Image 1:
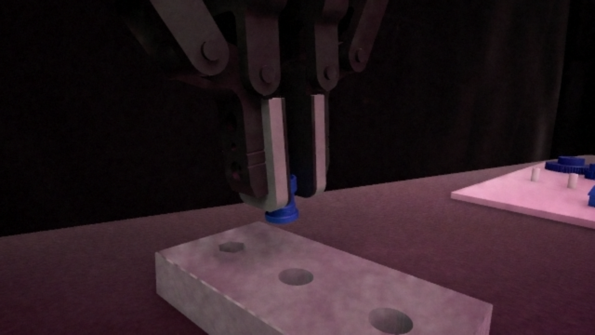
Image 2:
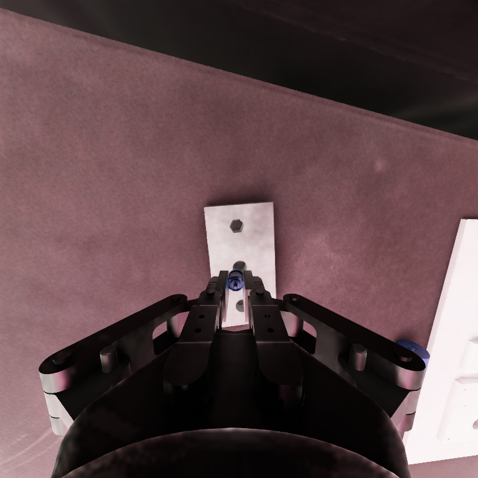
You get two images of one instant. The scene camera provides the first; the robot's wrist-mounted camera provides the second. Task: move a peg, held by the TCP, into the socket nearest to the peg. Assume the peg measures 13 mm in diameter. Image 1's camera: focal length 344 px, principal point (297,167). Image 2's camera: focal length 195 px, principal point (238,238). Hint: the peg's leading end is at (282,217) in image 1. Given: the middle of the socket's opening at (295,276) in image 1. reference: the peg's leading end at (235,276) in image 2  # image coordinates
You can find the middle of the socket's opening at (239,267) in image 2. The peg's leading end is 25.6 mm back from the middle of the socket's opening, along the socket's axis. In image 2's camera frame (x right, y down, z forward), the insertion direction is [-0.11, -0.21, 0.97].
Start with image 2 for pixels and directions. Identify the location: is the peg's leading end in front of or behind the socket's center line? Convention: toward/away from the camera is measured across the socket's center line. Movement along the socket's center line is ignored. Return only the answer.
In front
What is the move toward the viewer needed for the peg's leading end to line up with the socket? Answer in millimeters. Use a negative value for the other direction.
-3.7
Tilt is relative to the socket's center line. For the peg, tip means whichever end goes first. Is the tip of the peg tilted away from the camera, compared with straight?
Yes
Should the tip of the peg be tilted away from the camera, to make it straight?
No
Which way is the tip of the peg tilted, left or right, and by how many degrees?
Right, 6 degrees
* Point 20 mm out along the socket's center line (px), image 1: (297,229)
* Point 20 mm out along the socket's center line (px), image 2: (242,275)
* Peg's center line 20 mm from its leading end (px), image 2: (235,286)
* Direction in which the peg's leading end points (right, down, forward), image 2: [0.00, -0.19, 0.98]
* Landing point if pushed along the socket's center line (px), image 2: (233,265)
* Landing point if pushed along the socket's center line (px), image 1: (280,279)
